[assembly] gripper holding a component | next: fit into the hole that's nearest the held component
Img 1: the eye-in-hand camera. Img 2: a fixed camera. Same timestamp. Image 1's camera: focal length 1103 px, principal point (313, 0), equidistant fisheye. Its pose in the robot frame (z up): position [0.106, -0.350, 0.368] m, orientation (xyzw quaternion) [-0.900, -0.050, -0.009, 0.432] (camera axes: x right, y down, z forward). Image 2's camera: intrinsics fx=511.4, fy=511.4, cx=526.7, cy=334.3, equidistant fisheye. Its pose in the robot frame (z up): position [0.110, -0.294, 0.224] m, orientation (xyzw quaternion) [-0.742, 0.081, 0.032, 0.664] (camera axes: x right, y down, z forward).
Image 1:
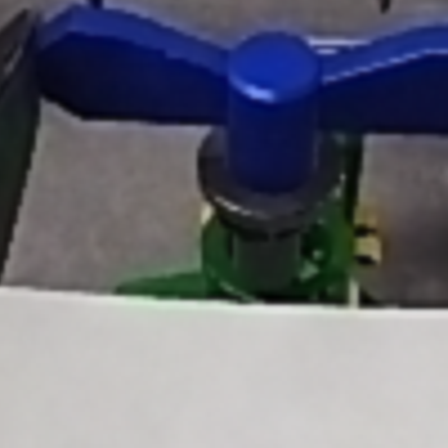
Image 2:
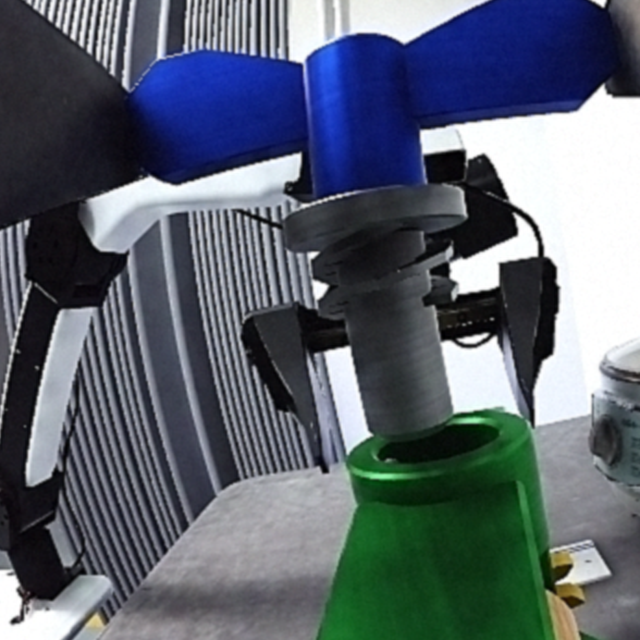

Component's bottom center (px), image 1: (265, 268)
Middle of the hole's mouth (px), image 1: (278, 241)
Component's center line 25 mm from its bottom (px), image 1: (269, 180)
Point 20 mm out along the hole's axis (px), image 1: (282, 172)
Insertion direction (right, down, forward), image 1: [-0.06, 0.78, 0.63]
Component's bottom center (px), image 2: (413, 430)
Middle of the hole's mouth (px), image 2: (436, 438)
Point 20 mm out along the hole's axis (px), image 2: (412, 312)
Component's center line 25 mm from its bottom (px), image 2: (378, 246)
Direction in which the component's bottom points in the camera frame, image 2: [0.15, 0.98, 0.13]
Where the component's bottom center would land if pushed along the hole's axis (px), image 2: (420, 462)
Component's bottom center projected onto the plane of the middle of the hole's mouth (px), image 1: (265, 284)
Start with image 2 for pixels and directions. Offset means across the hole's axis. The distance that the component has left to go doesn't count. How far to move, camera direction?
10.1 mm away from the camera.
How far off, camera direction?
10.1 mm too close to the camera.
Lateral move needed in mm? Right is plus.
3.2 mm
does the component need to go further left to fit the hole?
no
